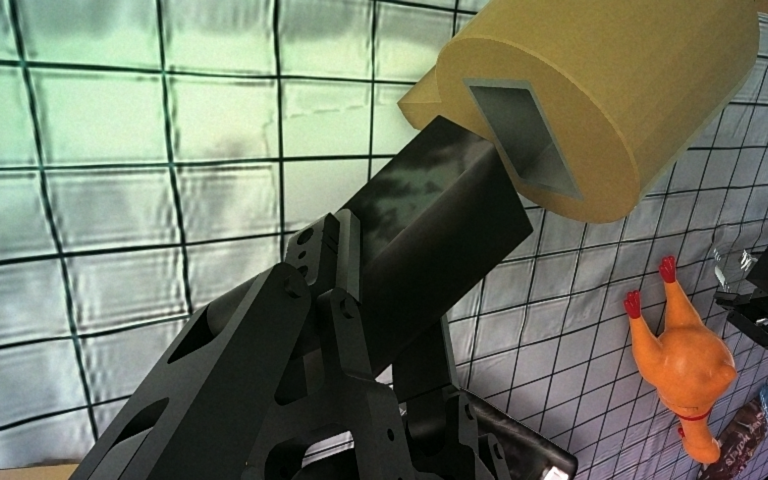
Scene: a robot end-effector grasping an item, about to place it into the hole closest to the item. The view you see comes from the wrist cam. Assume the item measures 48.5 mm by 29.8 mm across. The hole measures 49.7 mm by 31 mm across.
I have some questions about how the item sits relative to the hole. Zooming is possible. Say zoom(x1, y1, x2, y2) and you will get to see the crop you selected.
zoom(350, 10, 730, 390)
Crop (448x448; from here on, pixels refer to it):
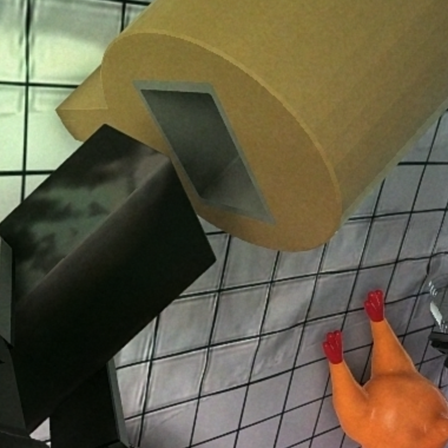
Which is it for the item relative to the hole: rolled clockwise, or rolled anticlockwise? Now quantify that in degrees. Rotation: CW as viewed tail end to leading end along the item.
10 degrees clockwise
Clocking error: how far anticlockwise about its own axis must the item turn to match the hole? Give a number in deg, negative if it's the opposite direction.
10
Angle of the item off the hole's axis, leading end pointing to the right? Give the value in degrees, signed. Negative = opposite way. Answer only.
3
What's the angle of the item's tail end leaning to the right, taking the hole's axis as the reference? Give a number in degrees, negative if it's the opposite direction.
-3
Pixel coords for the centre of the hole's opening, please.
[204, 153]
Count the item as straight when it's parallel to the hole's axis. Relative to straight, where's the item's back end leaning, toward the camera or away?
It's leaning away from the camera.
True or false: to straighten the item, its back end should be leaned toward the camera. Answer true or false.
true
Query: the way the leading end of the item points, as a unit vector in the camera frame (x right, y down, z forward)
[0.73, -0.68, 0.01]
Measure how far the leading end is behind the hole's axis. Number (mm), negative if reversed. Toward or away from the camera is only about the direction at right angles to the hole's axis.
-6.8
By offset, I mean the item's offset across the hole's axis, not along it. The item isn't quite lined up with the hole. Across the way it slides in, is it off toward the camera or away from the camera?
toward
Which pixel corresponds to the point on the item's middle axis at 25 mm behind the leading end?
[104, 249]
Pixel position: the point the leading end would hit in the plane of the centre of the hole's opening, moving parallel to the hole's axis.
[210, 144]
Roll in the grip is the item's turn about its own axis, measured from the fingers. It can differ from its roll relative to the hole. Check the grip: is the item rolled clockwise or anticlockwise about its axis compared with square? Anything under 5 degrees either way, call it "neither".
clockwise
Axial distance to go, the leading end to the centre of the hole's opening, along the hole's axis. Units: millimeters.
21.2 mm
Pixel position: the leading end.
[164, 193]
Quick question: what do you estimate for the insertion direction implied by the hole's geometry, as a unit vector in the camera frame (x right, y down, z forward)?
[0.69, -0.72, 0.10]
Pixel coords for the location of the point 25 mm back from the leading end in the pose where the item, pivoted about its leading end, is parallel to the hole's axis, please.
[108, 252]
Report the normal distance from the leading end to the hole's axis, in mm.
6.9
